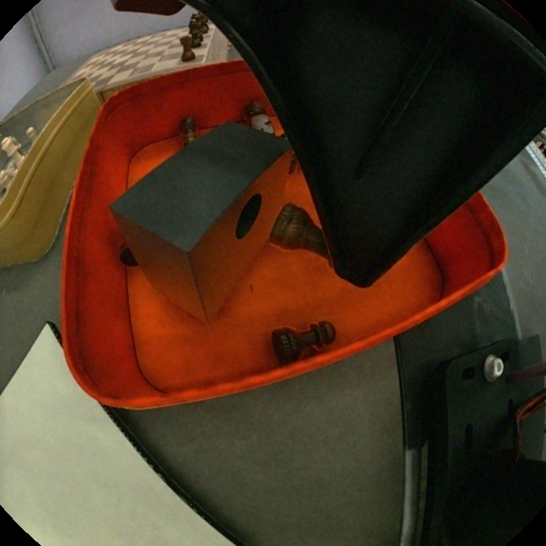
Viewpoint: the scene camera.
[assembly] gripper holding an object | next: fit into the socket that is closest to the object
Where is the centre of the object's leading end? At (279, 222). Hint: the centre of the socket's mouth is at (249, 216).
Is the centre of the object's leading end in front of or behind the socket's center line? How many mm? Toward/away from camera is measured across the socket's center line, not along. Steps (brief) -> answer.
Leading end at (279, 222), socket at (249, 216)
Gap along the axis ≈ 10.4 mm
Pushed straight in, it lands at (254, 211)
Its miss has a component of 2.8 px away from the viewer
Scale that way ≈ 0.84 px/mm
Offset = 2.8 / 0.84 = 3.3 mm
Answer: 3.3 mm behind
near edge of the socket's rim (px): (241, 213)
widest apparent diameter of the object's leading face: 47 px
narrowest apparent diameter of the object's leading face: 9 px
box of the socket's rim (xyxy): [235, 193, 261, 239]
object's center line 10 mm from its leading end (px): (304, 234)
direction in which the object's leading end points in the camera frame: [-0.88, -0.46, 0.13]
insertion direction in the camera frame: [-0.88, -0.45, 0.13]
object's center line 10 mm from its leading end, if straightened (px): (304, 234)
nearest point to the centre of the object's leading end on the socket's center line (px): (274, 228)
